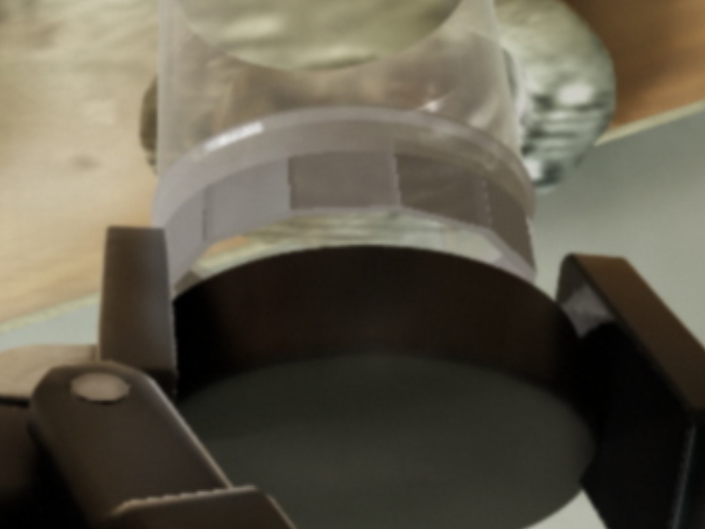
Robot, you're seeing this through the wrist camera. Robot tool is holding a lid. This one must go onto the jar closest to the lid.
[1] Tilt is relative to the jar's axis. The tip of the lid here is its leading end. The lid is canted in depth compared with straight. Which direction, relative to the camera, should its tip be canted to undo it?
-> Toward the camera

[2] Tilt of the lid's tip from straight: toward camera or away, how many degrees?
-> Away, 4.6°
